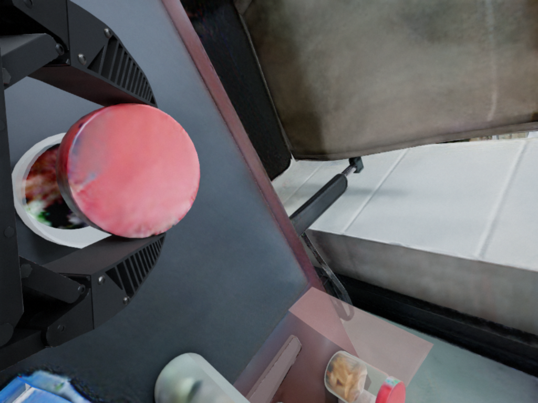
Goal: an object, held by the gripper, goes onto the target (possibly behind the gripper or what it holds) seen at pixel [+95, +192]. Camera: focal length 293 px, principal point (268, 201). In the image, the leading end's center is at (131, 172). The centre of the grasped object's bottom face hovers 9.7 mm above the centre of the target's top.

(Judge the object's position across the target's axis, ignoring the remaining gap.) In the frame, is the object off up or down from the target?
up

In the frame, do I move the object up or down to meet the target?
down

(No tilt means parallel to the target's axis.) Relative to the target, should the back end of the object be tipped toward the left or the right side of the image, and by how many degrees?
Toward the left side, 7.6 degrees

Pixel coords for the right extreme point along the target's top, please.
(153, 189)

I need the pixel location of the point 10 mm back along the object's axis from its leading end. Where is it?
(140, 172)

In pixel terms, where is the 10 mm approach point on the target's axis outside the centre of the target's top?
(99, 193)

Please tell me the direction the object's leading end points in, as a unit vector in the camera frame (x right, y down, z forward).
[-0.76, -0.07, 0.65]

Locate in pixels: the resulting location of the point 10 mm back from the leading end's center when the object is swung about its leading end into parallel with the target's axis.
(137, 172)

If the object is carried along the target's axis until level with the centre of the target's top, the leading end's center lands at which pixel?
(126, 172)
